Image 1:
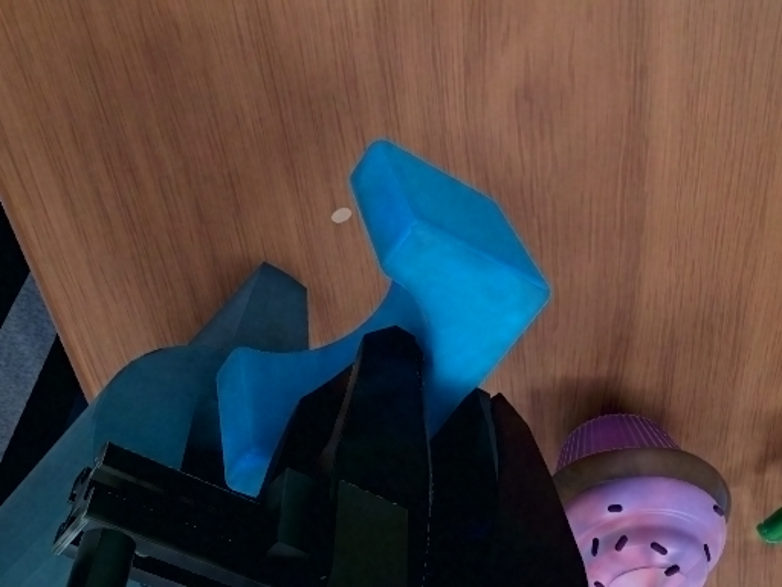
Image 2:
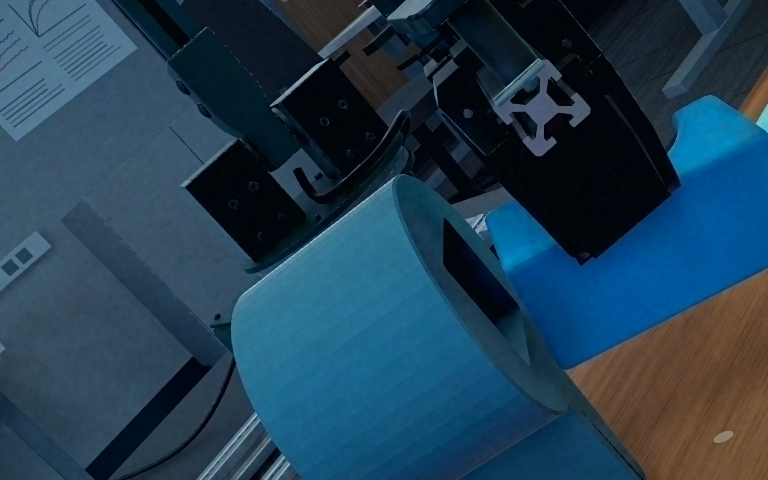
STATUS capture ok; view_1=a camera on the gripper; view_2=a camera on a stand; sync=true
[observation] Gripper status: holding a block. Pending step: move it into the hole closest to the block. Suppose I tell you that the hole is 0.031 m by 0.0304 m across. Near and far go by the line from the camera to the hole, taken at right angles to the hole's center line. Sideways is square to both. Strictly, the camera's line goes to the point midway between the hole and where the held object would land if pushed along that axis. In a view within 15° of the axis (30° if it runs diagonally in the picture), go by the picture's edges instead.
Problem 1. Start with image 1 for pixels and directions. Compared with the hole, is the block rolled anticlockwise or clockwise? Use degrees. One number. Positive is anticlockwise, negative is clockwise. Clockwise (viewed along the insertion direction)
+8
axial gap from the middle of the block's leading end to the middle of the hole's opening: 0.61 cm
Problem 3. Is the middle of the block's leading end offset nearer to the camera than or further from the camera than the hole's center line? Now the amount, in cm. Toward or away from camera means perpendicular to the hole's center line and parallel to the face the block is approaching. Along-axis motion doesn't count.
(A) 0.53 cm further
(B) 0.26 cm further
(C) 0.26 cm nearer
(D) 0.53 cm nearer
A
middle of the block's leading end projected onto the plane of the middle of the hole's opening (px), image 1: (265, 471)
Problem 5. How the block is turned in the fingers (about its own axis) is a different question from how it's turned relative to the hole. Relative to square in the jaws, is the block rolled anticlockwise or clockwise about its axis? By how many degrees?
anticlockwise, 7°
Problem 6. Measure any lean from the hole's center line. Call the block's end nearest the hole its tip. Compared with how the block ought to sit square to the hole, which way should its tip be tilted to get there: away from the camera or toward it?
Away from the camera
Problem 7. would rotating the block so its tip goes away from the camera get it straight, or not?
yes
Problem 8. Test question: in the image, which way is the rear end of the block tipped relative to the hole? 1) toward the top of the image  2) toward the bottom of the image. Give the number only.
1
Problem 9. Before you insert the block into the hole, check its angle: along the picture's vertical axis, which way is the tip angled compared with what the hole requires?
Down
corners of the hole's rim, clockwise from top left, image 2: (443, 215), (520, 306), (531, 368), (442, 265)
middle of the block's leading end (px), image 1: (284, 454)
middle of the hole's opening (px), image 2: (485, 288)
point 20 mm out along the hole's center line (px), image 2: (556, 238)
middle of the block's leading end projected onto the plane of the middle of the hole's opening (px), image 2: (498, 307)
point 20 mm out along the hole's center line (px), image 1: (319, 430)
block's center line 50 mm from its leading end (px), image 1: (441, 254)
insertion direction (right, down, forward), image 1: [-0.64, 0.60, 0.48]
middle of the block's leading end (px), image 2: (520, 292)
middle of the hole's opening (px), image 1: (254, 487)
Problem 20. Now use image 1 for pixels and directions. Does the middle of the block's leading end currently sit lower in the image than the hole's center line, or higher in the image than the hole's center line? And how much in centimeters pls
higher, 0.09 cm
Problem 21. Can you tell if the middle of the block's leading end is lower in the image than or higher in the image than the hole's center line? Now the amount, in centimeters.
higher, 0.09 cm
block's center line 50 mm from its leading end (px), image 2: (726, 188)
